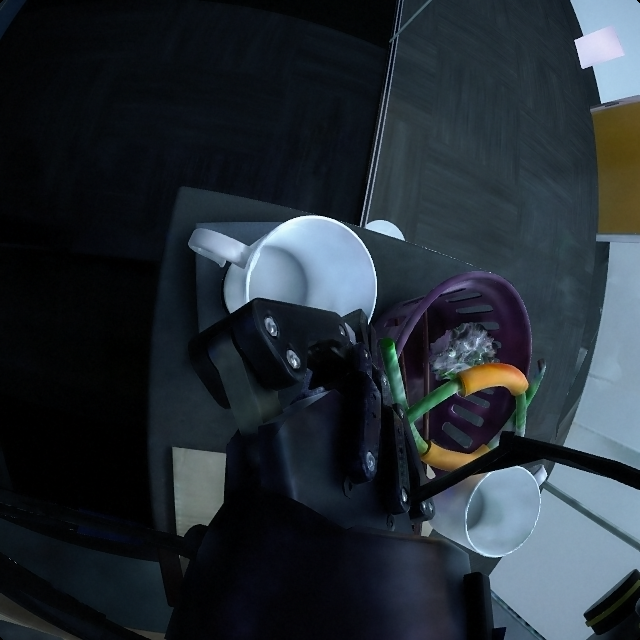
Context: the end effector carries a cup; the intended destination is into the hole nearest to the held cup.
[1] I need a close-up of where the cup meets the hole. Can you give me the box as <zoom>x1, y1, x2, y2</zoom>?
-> <zoom>190, 190, 360, 360</zoom>
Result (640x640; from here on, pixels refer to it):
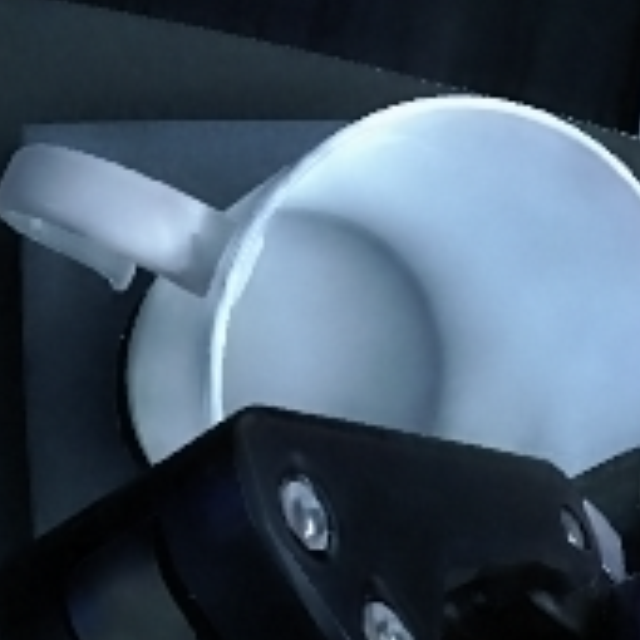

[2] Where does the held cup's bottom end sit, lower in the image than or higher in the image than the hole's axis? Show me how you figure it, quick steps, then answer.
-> Leading end at (285, 372), hole at (276, 386)
Gap along the axis ≈ 9.6 mm
Pushed straight in, it lands at (280, 369)
Its miss has a component of 16.9 px toward the top of the picture
Scale that way ≈ 4.91 px/mm
Offset = 16.9 / 4.91 = 3.4 mm
=> higher

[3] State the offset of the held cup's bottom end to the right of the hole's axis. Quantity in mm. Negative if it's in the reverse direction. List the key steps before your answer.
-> Leading end at (285, 372), hole at (276, 386)
Gap along the axis ≈ 9.6 mm
Pushed straight in, it lands at (280, 369)
Its miss has a component of 3.7 px to the right
Scale that way ≈ 4.88 px/mm
Offset = 3.7 / 4.88 = 0.8 mm
=> 0.8

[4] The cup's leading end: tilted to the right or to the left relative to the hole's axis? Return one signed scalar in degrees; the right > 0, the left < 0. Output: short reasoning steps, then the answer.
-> Leading end at (285, 372)
50 mm back along its center line: (388, 374)
If it were straight, that would be at (324, 394)
The difference has a component of 65.5 px to the right
At about 6.37 px/mm, that's 65.5 / 6.37 = 10.3 mm
Its back end leans asin(10.3 / 50) = 12° that way, so its leading end points to the left
=> -12

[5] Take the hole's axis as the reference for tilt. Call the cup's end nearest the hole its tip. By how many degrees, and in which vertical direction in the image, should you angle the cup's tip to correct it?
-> 3° up

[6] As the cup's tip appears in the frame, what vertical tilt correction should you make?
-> Tip tilted up
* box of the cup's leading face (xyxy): [126, 209, 432, 536]
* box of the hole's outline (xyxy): [113, 220, 435, 548]
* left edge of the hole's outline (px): (110, 393)
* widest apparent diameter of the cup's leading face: 328 px
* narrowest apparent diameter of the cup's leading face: 304 px
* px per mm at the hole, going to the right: 4.9
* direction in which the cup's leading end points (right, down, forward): [-0.48, -0.10, 0.87]
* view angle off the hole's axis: 8°
